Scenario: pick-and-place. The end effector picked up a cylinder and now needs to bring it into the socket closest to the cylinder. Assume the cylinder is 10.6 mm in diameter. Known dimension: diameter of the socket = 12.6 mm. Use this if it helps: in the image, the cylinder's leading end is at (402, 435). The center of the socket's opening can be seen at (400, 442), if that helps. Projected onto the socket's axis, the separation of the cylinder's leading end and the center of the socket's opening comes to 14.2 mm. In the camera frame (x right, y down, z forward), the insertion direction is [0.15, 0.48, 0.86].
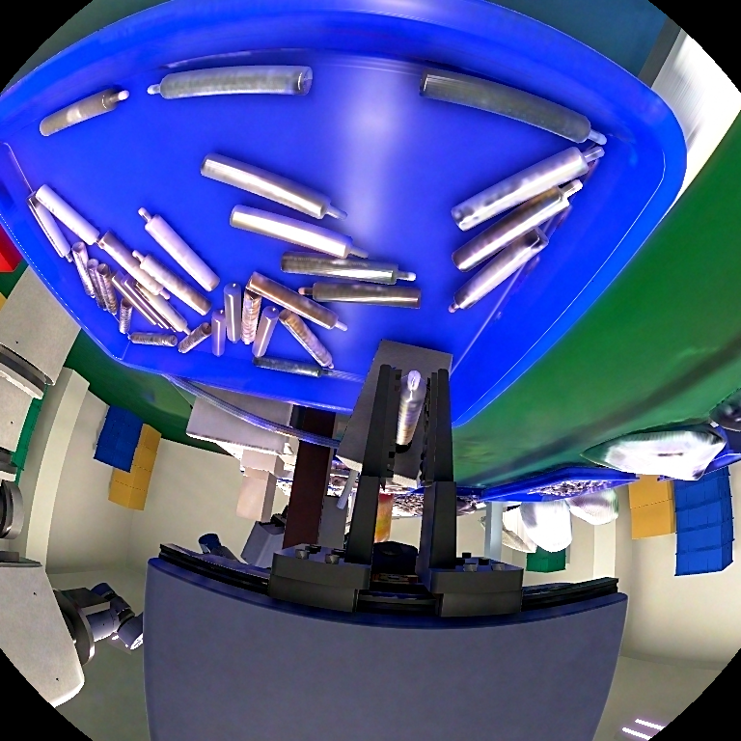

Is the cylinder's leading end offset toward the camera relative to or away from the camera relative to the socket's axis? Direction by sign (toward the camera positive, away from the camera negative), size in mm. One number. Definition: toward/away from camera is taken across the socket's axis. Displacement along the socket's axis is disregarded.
0.8

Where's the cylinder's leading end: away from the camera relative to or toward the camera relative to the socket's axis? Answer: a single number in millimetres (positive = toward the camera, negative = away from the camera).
0.8

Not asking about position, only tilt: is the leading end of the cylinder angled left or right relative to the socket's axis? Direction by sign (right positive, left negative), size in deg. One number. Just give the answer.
-7

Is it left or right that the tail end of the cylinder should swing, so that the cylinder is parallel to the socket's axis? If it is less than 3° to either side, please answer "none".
Left

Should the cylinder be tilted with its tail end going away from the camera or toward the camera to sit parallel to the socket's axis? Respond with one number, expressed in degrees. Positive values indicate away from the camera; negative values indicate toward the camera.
1

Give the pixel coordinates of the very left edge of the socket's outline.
(388, 444)

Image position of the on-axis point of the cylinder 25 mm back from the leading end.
(405, 417)

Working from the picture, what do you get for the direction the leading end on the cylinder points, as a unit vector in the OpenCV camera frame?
[0.03, 0.48, 0.87]

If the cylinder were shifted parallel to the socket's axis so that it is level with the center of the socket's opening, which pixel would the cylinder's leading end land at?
(403, 442)

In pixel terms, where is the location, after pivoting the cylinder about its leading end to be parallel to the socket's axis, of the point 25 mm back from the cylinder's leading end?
(398, 417)
